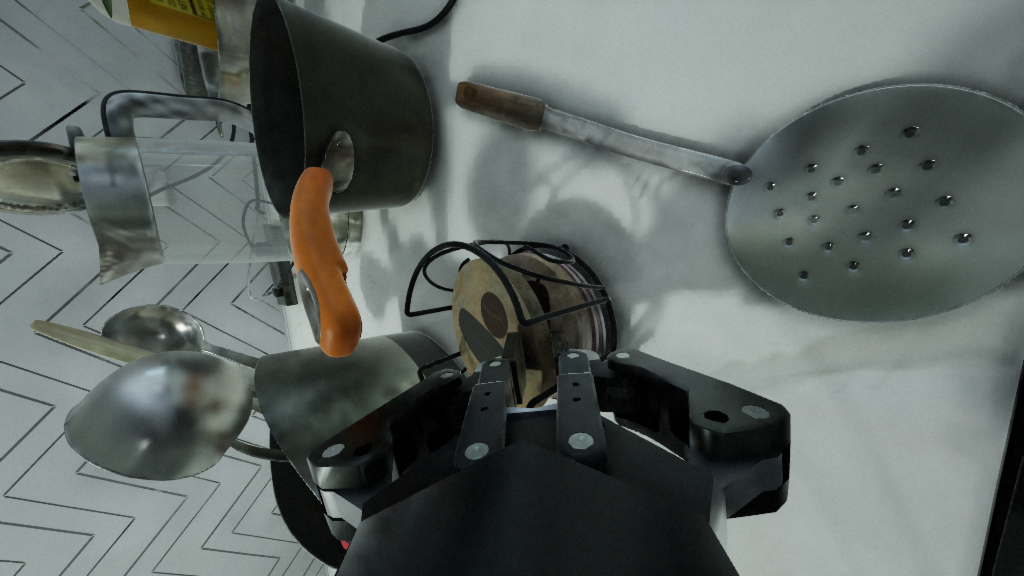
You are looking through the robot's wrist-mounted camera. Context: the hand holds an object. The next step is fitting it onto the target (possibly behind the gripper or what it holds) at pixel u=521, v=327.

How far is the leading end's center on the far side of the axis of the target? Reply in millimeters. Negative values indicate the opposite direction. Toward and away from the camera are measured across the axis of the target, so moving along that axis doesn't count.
+0.2
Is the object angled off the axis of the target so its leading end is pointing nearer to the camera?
Yes
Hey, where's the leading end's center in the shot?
(501, 335)
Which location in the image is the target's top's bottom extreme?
(545, 400)
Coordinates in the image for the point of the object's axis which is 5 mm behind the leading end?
(495, 337)
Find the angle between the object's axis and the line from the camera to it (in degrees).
60 degrees
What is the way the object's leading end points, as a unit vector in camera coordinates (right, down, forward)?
[0.81, -0.20, 0.56]
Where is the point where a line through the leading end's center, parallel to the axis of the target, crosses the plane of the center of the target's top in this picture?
(521, 328)
